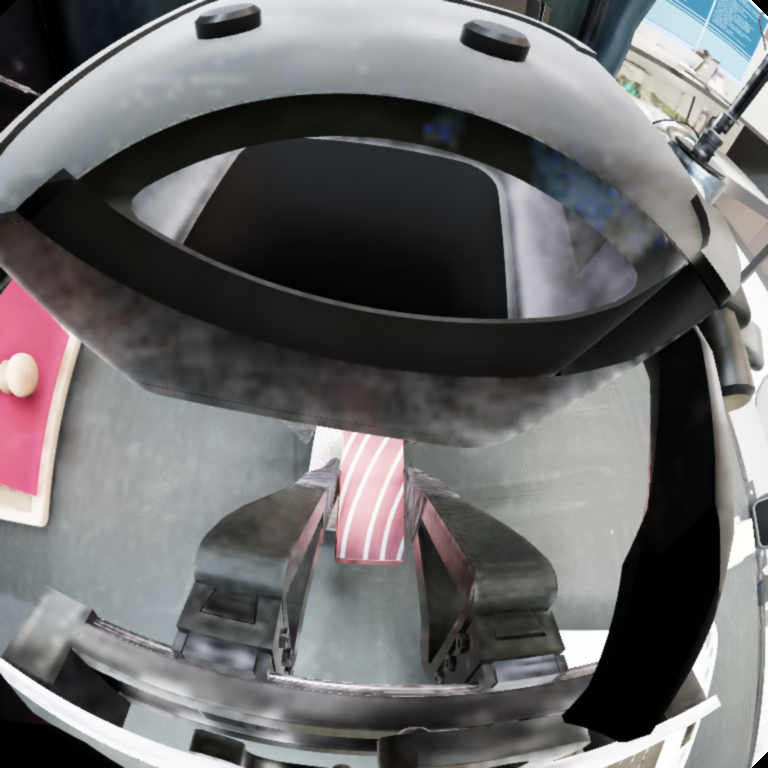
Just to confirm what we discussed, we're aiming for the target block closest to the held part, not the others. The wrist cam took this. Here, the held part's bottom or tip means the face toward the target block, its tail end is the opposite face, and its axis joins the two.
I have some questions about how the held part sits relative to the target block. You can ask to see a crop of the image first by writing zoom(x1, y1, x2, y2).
zoom(240, 340, 500, 600)
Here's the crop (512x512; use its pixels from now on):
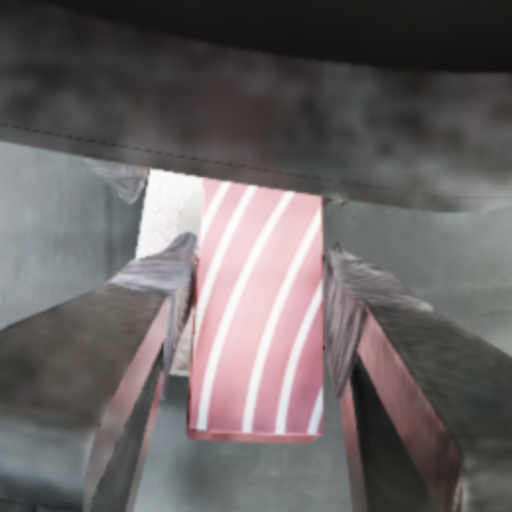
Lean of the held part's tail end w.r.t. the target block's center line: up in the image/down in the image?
Up
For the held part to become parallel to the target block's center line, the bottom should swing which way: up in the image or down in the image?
Up
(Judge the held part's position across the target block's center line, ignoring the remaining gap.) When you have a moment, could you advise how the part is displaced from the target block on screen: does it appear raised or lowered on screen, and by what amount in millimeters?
Lowered, 12.3 mm
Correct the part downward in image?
No
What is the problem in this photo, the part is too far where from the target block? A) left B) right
B
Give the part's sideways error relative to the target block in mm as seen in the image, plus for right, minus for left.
+8.2 mm
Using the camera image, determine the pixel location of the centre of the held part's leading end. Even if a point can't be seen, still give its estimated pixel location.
x=256, y=265
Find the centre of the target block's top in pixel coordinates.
x=218, y=224
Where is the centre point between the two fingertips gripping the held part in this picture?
x=259, y=257
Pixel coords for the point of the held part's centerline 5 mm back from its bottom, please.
x=259, y=255
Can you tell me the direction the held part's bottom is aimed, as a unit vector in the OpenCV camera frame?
[-0.16, 0.62, 0.77]
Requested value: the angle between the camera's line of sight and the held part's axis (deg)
25°
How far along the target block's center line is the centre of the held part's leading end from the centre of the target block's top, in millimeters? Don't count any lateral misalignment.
13.2 mm
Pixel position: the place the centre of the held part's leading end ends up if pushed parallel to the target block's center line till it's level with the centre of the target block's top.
x=252, y=277
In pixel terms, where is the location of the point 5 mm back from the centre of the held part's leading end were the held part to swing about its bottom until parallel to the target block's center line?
x=257, y=260
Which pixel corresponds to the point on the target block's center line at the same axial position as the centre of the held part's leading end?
x=218, y=208
